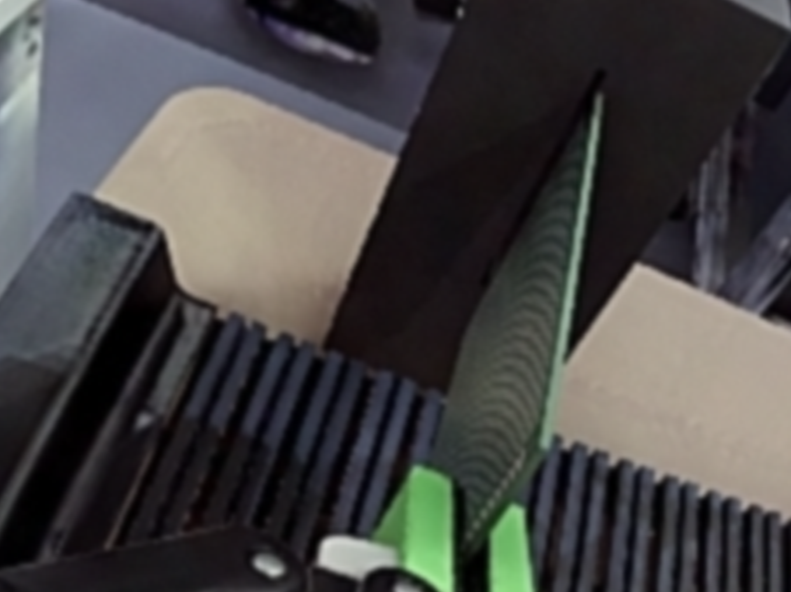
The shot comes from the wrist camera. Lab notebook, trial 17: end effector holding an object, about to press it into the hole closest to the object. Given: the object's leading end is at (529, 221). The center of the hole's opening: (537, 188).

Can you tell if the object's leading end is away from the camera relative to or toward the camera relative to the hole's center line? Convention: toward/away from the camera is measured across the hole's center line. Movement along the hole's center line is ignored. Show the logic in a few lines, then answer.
Leading end at (529, 221), hole at (537, 188)
Gap along the axis ≈ 11.4 mm
Pushed straight in, it lands at (535, 193)
Its miss has a component of 5.6 px away from the camera
Scale that way ≈ 2.97 px/mm
Offset = 5.6 / 2.97 = 1.9 mm
Final answer: away
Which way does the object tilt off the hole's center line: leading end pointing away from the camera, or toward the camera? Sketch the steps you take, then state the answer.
If it were straight, the object would be seen about 41° from end-on
It's seen about 31° from end-on
Its rear end leans 41 - 31 = 10° toward the camera, so its leading end points away from the camera
Final answer: away
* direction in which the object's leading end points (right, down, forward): [0.18, -0.55, 0.82]
